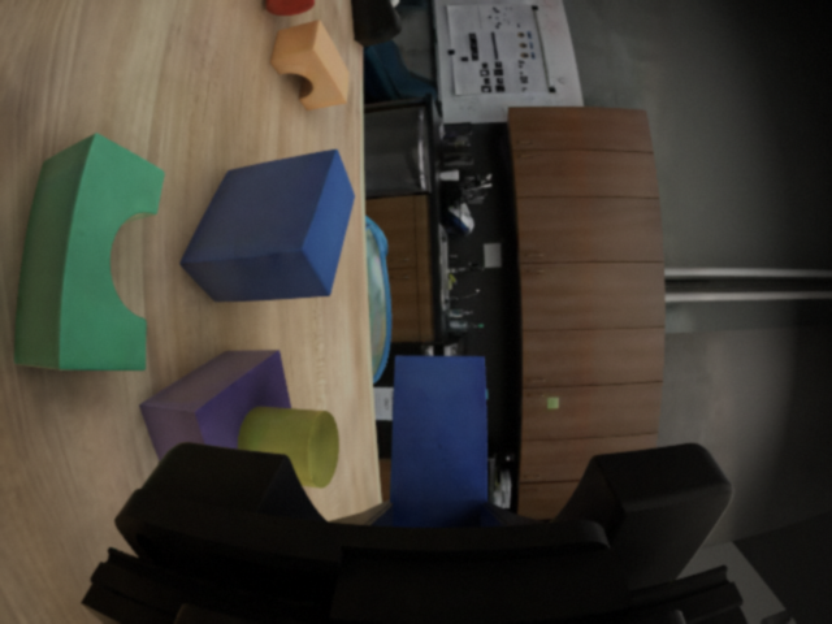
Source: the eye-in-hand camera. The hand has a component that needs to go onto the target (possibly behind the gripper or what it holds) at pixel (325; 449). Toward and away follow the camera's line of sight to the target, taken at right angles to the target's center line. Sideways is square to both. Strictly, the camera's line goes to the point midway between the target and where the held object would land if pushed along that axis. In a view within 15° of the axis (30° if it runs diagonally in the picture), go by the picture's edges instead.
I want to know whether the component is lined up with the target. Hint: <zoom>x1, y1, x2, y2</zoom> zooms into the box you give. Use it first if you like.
<zoom>280, 340, 530, 590</zoom>
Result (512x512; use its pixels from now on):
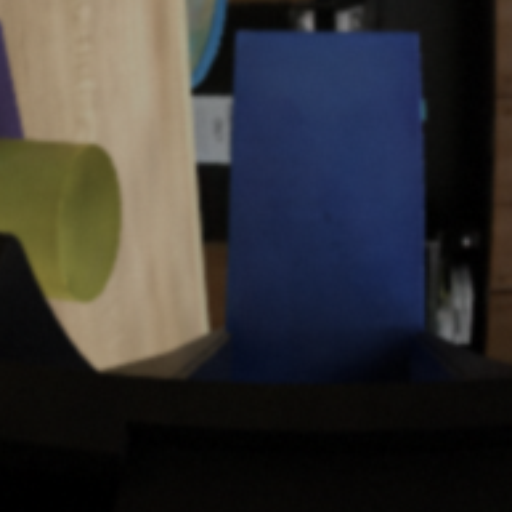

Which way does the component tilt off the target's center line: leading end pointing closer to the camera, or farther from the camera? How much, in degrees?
8 deg closer

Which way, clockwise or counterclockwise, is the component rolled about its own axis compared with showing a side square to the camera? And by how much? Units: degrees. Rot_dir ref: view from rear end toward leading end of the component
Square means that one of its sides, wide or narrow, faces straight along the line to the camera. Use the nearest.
3 deg clockwise

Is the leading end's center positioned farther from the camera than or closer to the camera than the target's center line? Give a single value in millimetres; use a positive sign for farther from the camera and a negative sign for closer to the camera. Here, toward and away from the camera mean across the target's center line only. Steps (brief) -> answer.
Leading end at [244, 232], target at [93, 223]
Gap along the axis ≈ 35.8 mm
Pushed straight on, it lands at [100, 223]
Its miss has a component of 7.5 px farther from the camera
Scale that way ≈ 1.64 px/mm
Offset = 7.5 / 1.64 = 4.6 mm
So: 4.6
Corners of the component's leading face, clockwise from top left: [233, 26], [260, 105], [254, 374], [221, 424]
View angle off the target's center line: 67 deg
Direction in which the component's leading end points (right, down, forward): [-1.00, 0.00, 0.05]
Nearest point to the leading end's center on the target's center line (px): [240, 233]
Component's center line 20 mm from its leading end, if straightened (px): [331, 235]
